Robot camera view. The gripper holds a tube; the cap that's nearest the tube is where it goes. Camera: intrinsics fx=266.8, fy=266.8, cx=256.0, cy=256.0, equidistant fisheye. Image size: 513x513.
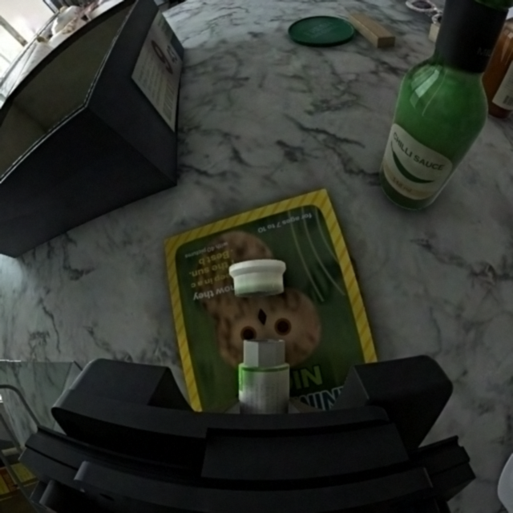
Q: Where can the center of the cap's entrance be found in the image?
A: [259, 294]

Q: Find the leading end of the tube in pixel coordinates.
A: [263, 340]

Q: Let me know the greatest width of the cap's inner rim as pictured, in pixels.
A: 42

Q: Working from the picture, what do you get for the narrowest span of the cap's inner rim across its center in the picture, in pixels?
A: 4

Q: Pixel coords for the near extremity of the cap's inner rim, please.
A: [259, 291]

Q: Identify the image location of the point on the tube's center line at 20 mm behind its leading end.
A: [263, 374]

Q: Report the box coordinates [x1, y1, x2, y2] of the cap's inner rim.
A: [238, 291, 280, 296]

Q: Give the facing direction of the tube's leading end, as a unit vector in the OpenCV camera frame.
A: [0.00, -0.97, 0.24]

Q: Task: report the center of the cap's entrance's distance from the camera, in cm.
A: 15.8 cm

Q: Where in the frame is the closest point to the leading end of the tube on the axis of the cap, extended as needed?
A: [263, 340]

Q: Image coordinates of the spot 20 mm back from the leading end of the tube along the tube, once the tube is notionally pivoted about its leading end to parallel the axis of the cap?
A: [266, 374]

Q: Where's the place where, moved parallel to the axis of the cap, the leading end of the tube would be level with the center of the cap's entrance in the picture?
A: [260, 293]

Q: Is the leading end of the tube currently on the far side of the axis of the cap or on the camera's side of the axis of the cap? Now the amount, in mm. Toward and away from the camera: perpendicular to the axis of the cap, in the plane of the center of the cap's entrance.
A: Unclear from this view: somewhere between 10.0 mm to the camera's side and 14.0 mm to the far side. I'd look again from closer, or from another side.

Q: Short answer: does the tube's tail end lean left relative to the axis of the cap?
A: yes
